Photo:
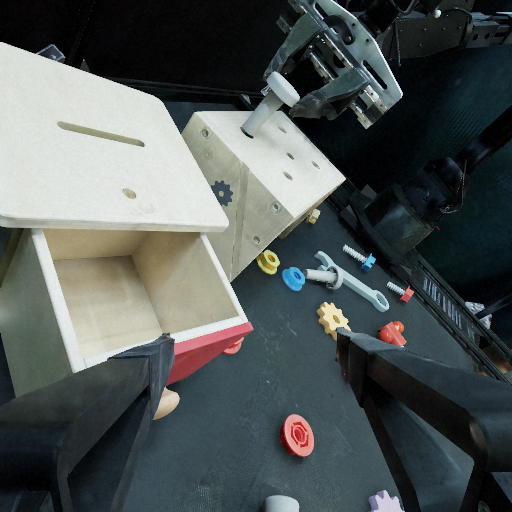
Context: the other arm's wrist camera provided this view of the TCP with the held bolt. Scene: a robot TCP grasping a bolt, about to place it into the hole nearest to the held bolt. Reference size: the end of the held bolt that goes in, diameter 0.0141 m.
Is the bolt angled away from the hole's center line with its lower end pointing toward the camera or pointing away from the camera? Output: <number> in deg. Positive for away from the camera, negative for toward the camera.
-2

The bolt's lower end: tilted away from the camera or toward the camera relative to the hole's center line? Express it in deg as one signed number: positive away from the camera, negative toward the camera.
-2

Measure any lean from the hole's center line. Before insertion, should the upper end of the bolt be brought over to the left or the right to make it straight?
left

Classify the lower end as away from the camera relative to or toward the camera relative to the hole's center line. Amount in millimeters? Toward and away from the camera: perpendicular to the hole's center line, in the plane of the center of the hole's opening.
Unclear from this view: probably between 8.0 mm toward and 4.0 mm away. I'd look again from closer, or from another side.

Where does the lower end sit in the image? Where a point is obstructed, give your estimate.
(247, 130)

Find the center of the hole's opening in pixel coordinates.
(246, 132)

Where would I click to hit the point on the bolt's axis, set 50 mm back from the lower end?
(282, 89)

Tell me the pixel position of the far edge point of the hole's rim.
(248, 130)

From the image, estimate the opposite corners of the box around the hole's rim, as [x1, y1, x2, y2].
[240, 126, 253, 138]

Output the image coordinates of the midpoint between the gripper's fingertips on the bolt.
(278, 92)

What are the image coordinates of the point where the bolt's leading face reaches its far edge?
(248, 128)

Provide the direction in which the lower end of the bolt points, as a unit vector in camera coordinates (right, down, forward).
[-0.66, 0.57, 0.49]

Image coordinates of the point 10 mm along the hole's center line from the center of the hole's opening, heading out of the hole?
(253, 124)

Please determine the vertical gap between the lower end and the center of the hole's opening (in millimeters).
2.6 mm

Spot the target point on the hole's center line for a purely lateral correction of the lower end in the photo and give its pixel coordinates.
(248, 130)

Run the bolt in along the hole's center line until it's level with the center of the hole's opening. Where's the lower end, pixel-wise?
(245, 132)
